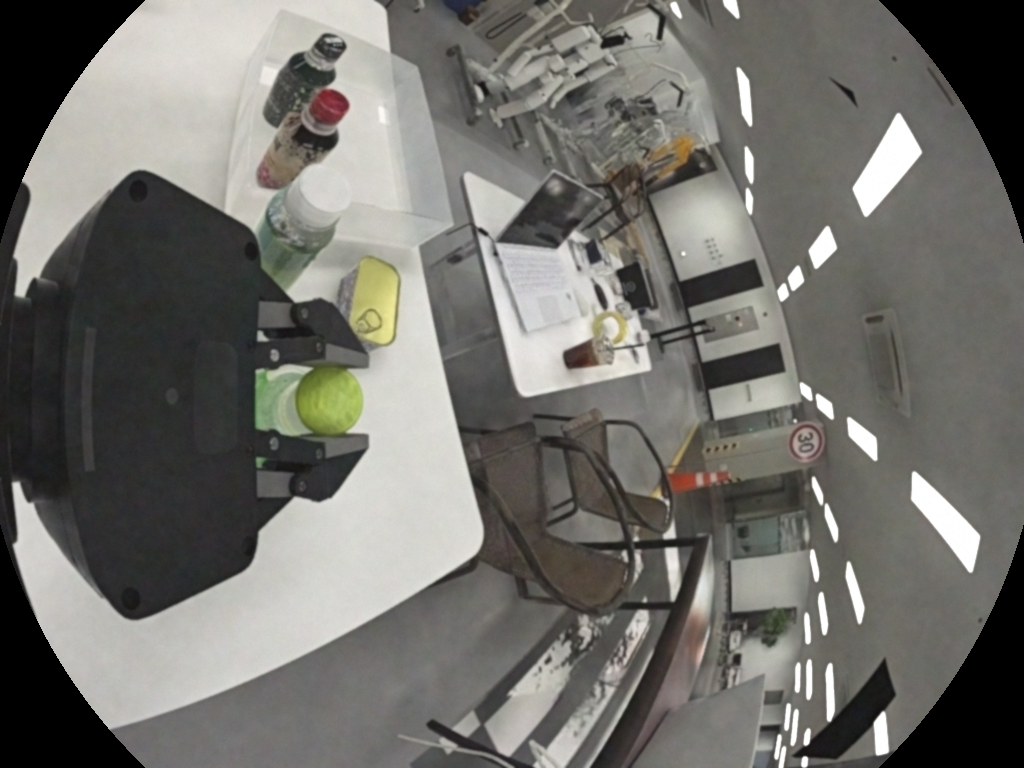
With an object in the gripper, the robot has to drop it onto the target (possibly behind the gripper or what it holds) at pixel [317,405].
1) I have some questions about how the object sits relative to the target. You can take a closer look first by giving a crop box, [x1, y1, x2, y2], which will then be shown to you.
[250, 360, 360, 470]
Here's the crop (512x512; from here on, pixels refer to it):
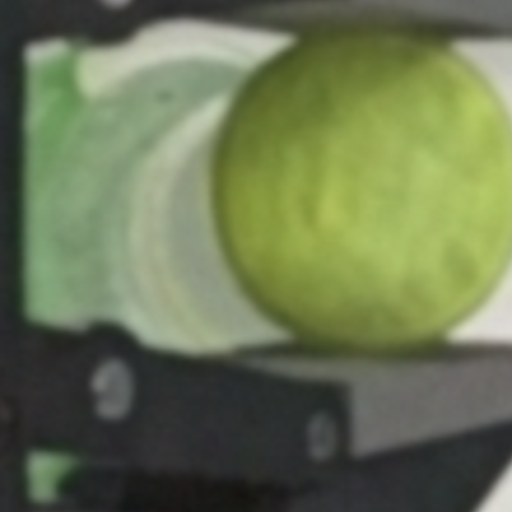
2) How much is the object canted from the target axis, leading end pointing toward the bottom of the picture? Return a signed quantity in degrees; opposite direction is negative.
-2
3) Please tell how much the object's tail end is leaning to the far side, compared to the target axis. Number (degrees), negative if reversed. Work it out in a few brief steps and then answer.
If it were straight, the object would be seen about 27° from end-on
It's seen about 7° from end-on
Its tail end leans 27 - 7 = 20° to the near side, so its leading end points to the far side
=> -20
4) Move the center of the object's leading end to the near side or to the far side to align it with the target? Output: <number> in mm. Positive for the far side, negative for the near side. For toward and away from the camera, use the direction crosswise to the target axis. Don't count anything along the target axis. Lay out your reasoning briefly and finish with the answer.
Leading end at (358, 190), target at (315, 213)
Gap along the axis ≈ 11.8 mm
Pushed straight on, it lands at (312, 211)
Its miss has a component of 1.7 px to the near side
Scale that way ≈ 8.67 px/mm
Offset = 1.7 / 8.67 = 0.2 mm
=> 0.2
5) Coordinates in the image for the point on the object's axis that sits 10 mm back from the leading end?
(371, 188)
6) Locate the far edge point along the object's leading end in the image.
(499, 129)
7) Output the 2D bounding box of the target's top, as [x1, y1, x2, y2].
[197, 87, 423, 342]
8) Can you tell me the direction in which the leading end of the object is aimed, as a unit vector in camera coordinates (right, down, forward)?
[-0.59, 0.06, 0.81]
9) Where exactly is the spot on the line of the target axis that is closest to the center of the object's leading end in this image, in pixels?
(361, 193)
